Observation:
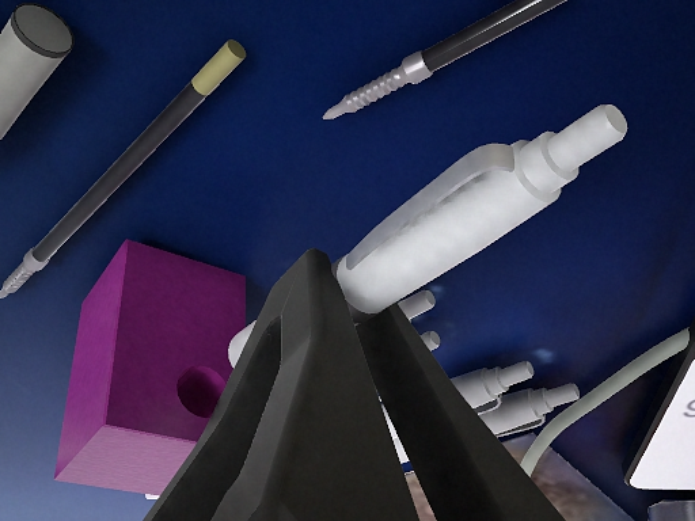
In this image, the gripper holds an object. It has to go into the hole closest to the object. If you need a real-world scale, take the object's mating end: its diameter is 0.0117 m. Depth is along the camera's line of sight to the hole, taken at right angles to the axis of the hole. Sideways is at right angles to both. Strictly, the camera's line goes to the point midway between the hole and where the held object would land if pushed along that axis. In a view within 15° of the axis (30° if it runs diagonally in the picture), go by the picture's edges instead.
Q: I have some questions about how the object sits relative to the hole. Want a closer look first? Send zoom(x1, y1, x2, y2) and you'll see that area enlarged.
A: zoom(110, 300, 280, 470)
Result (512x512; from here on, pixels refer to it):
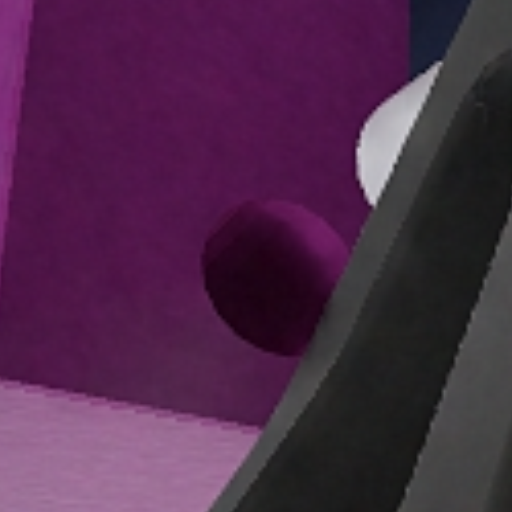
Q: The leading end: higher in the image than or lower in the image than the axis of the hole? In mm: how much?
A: lower, 1.8 mm
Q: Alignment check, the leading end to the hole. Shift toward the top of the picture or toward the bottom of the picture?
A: up
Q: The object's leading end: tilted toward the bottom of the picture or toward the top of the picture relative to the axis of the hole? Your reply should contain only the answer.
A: up
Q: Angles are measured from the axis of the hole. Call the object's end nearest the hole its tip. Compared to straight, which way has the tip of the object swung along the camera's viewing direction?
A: Away from the camera
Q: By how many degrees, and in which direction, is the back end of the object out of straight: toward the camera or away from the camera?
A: 7°, toward the camera
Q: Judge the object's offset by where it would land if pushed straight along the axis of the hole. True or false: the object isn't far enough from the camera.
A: False
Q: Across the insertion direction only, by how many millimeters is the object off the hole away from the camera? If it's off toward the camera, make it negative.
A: +1.2 mm
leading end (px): (429,168)
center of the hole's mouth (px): (281,276)
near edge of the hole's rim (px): (228,327)
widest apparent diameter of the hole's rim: 171 px
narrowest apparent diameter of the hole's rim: 142 px
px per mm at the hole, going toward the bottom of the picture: 13.1
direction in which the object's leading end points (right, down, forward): [-0.56, 0.40, 0.73]
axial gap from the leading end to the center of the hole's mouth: 19.6 mm
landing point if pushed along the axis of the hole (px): (307,284)
